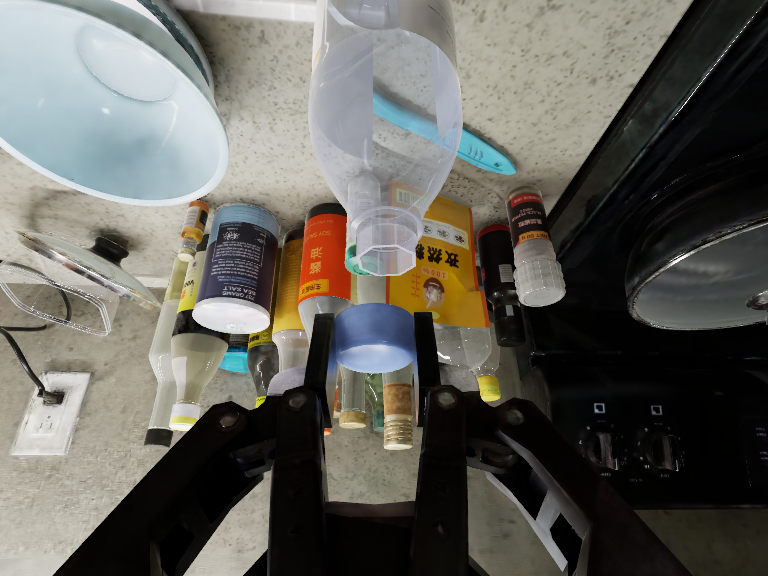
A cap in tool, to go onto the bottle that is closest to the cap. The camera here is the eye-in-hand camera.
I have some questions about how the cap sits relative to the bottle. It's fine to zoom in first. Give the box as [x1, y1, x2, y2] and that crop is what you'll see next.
[270, 210, 470, 410]
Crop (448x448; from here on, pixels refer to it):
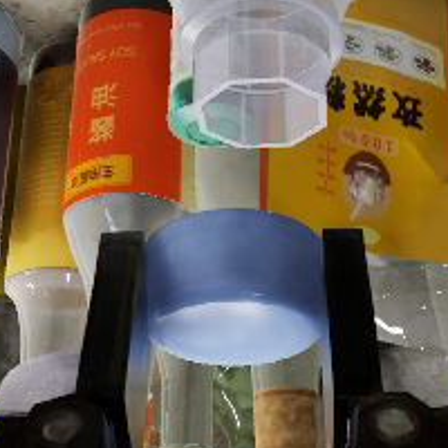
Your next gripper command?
Tilt the cap's tail end 5 degrees to the far side, pivoting on its leading end. Move the cap 5 mm right. Then guide it straight on.
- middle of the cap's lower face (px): [234, 254]
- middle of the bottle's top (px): [261, 115]
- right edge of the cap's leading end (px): [325, 253]
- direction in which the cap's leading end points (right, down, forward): [-0.01, -0.84, 0.55]
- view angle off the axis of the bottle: 58 degrees
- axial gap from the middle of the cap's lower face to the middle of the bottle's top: 29 mm
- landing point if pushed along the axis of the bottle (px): [234, 114]
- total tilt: 5 degrees
